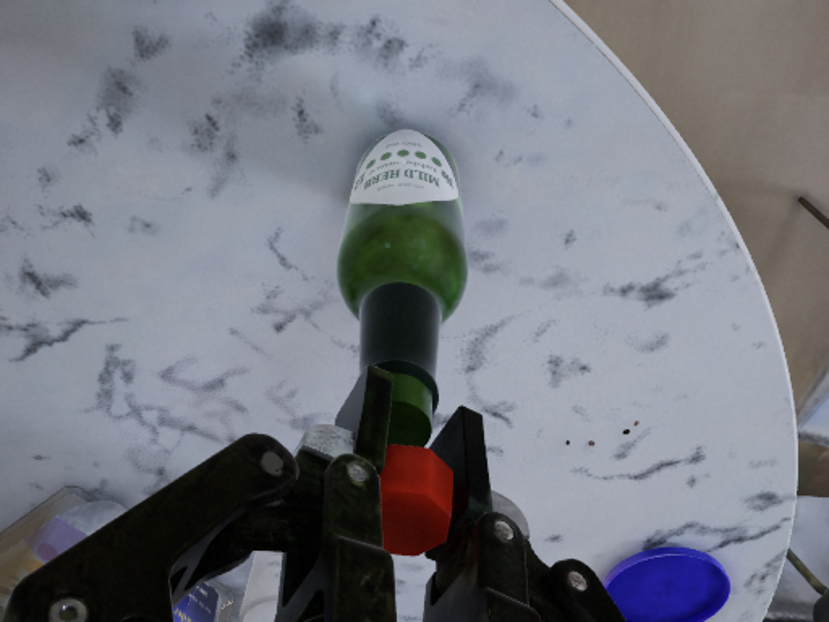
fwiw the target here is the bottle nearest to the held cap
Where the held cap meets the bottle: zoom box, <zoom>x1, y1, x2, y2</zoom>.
<zoom>320, 350, 530, 560</zoom>
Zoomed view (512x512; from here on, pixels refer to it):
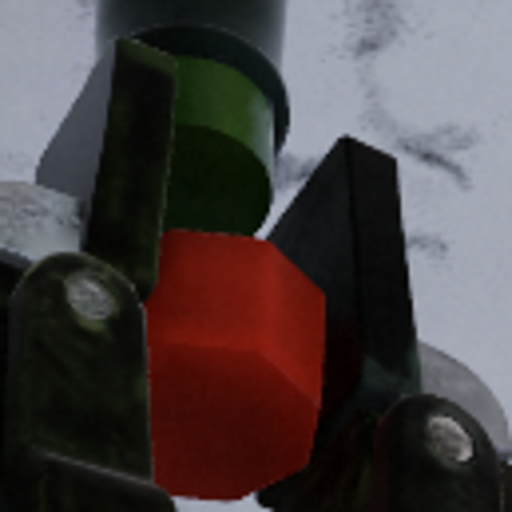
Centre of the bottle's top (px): [180, 195]
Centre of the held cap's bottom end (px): [206, 315]
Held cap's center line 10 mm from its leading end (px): [201, 391]
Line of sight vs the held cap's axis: 46 deg
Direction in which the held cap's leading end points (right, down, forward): [0.03, -0.53, 0.84]
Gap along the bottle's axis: 16 mm
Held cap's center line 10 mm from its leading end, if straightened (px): [203, 391]
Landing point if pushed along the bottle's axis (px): [209, 208]

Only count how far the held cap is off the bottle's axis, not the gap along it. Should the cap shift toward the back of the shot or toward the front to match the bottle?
Toward the front

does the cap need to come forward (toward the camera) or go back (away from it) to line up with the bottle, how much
forward, 2 mm

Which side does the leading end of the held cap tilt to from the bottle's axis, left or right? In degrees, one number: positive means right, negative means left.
1
